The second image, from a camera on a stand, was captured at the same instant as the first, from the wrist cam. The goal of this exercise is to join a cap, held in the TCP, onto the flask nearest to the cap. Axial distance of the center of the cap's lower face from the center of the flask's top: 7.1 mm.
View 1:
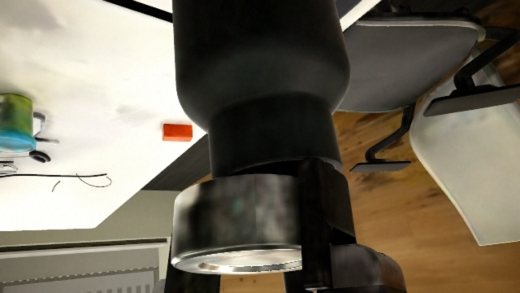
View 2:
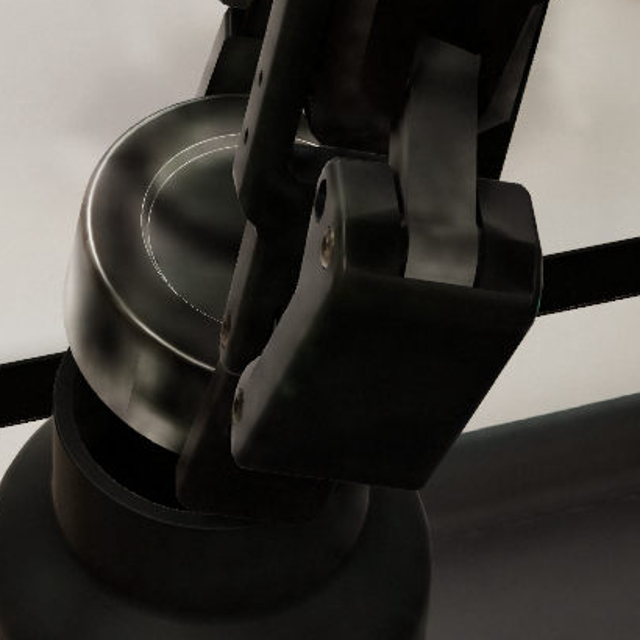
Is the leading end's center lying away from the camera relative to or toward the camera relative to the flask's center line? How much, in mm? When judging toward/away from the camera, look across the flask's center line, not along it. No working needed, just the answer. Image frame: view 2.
Away, 9 mm

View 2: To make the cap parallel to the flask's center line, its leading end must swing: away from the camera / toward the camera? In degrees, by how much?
0°

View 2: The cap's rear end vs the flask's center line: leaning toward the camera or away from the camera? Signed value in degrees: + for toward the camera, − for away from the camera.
0

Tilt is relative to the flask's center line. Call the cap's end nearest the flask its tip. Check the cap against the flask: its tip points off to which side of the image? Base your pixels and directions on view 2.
Left

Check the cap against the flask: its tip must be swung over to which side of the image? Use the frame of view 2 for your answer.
Right

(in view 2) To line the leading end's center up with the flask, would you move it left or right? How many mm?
Left, 4 mm

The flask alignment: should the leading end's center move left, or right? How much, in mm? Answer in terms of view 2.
Left, 4 mm

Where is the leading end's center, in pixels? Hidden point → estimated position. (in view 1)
[253, 202]

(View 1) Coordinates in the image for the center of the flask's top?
[277, 179]

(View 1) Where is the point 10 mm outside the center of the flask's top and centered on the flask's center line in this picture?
[281, 205]

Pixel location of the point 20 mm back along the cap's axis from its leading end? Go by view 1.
[255, 258]

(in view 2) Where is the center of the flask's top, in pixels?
[214, 399]

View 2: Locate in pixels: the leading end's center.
[247, 324]

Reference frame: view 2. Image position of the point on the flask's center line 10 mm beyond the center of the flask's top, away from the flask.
[215, 358]

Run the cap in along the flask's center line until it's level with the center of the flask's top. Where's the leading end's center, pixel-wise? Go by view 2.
[245, 354]

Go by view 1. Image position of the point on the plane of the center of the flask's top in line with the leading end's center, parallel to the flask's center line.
[251, 183]

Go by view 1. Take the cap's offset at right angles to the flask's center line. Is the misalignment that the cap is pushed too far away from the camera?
Yes

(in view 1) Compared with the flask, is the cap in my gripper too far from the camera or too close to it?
It's too far from the camera.
